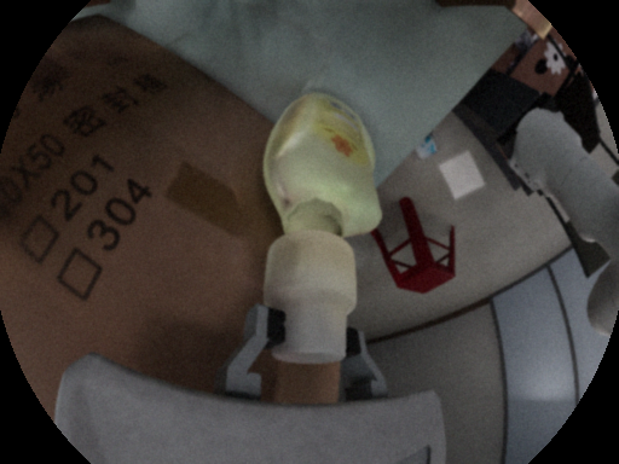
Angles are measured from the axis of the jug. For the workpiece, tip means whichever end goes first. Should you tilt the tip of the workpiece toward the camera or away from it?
toward
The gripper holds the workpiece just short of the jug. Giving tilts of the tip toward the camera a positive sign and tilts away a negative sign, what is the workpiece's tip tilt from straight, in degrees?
-4°
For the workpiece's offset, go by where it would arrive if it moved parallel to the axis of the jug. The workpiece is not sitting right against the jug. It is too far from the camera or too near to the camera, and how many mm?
Too near to the camera, by 18.8 mm.
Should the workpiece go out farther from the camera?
Yes
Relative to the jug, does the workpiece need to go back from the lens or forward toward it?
Back from the lens, 18.8 mm.
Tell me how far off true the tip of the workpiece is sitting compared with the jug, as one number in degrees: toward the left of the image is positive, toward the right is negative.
4°
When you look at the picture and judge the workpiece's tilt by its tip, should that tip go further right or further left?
The tip should go further right.
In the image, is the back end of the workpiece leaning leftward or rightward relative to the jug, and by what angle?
Rightward, 4°
